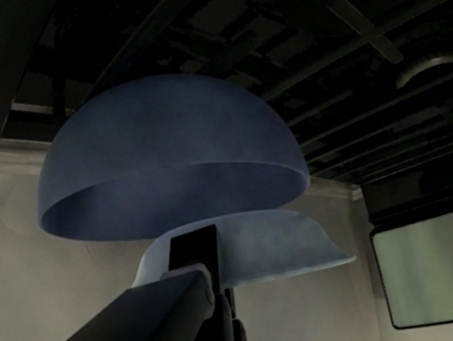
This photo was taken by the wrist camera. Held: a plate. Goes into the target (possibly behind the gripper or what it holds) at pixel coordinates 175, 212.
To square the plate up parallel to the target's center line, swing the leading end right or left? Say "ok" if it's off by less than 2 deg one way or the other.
ok
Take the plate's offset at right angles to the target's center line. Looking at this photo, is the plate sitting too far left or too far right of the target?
It's sitting too far right.
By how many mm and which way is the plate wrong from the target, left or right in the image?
30.1 mm right
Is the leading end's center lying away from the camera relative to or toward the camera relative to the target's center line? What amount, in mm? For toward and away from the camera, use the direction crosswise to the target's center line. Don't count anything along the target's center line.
Can't tell exactly from this view: somewhere between 12.0 mm toward and 1.0 mm toward. A closer look or another angle would help.
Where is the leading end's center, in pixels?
(227, 223)
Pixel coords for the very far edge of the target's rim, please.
(185, 233)
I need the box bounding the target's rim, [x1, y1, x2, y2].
[40, 162, 306, 239]
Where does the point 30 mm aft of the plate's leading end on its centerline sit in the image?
(236, 274)
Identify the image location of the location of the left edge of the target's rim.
(53, 233)
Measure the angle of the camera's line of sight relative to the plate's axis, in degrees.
81.8 deg
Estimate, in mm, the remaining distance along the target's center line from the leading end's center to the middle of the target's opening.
14.0 mm
